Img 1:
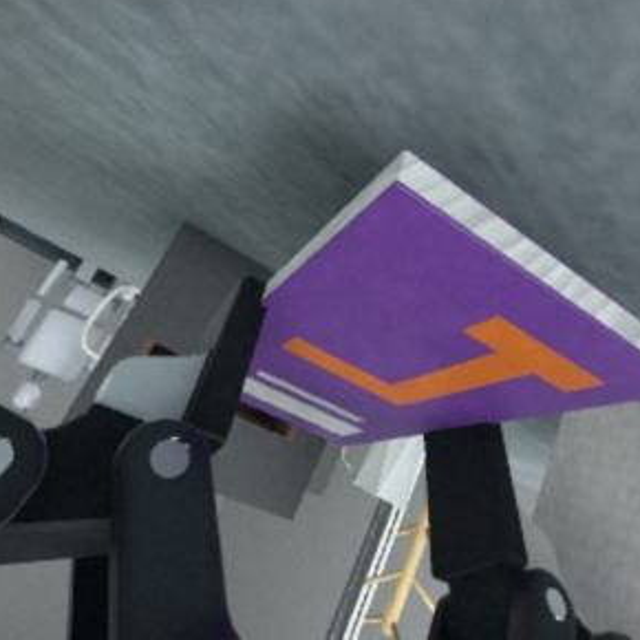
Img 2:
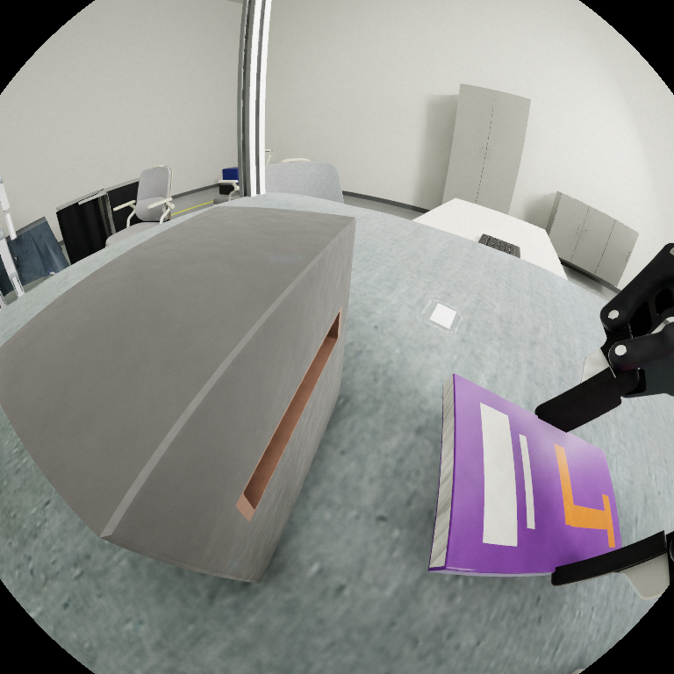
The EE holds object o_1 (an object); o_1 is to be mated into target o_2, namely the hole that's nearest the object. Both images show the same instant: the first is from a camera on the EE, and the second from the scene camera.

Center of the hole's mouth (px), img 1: (223, 393)
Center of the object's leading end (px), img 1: (271, 403)
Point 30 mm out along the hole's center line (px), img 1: (240, 404)
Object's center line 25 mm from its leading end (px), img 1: (304, 390)
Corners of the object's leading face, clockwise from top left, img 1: (191, 355), (349, 428), (344, 447), (181, 375)
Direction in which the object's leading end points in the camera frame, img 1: [-0.51, 0.36, 0.78]
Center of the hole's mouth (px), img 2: (303, 394)
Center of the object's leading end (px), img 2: (447, 458)
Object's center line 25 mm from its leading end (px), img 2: (506, 478)
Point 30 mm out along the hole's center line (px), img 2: (408, 422)
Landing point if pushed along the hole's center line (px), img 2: (296, 420)
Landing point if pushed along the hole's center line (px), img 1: (241, 387)
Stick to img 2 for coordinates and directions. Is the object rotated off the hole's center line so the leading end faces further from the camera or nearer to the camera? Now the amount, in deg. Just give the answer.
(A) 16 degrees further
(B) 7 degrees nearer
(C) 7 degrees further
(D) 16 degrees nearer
D
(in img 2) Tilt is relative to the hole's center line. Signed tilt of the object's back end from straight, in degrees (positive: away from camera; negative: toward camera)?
+16°
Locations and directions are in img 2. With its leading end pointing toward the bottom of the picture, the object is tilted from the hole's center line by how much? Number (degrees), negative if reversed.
-8
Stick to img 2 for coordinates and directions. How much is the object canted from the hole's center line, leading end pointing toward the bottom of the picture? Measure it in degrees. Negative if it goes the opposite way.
-8
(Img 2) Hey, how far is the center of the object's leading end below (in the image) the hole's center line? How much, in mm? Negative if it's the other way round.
7.6
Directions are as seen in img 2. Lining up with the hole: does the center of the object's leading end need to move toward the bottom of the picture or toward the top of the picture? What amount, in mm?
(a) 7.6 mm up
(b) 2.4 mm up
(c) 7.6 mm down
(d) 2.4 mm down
a
